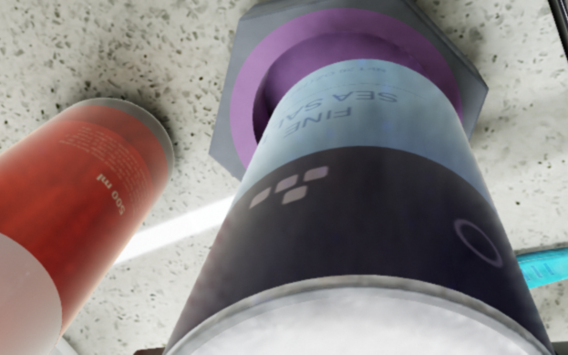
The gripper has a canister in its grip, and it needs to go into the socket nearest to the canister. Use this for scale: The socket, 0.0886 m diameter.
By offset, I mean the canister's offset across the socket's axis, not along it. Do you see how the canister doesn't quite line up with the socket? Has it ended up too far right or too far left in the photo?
It's ended up too far right.
